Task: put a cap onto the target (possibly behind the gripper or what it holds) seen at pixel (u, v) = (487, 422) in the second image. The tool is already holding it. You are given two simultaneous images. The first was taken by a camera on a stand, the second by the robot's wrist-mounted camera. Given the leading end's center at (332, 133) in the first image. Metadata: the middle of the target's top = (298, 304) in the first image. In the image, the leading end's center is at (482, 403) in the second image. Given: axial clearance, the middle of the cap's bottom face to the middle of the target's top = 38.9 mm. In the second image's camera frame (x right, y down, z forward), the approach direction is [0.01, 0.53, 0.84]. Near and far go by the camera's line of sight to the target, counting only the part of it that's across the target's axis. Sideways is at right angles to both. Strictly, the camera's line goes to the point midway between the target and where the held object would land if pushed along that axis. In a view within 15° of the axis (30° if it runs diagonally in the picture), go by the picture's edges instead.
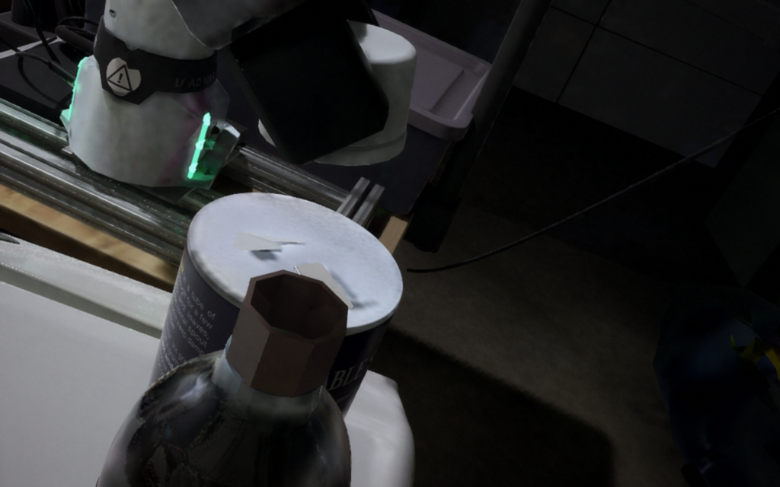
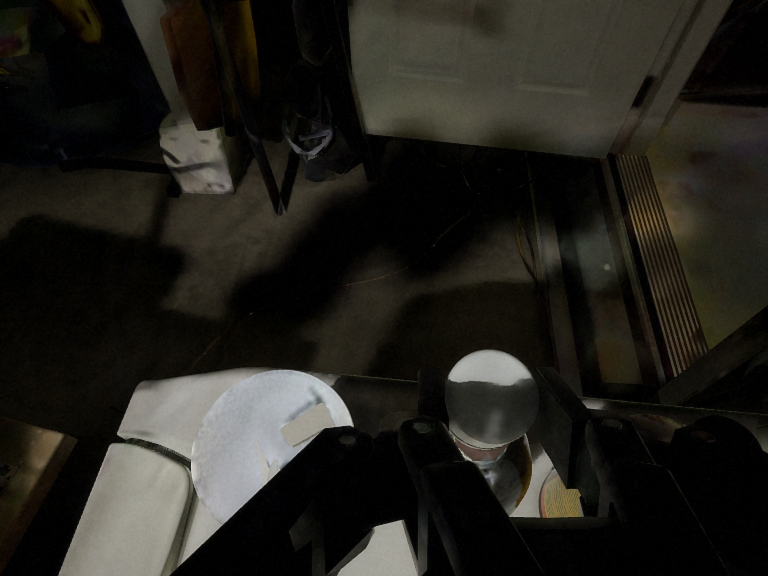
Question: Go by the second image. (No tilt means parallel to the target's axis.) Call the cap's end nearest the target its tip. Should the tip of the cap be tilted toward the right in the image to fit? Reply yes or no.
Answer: yes
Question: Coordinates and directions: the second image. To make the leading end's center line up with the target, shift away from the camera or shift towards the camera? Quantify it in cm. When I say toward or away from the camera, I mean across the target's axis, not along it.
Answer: Away, 0.91 cm
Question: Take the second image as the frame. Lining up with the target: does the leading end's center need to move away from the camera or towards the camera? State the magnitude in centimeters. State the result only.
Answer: Away, 0.91 cm
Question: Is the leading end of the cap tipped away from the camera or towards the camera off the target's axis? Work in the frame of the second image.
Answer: Away
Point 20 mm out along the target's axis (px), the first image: (325, 234)
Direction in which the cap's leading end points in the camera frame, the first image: [-0.15, 0.84, 0.51]
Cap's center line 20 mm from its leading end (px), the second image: (493, 395)
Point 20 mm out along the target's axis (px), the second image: (496, 406)
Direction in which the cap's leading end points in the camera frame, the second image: [0.01, 0.35, 0.94]
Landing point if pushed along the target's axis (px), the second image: (467, 434)
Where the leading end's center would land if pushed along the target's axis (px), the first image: (281, 276)
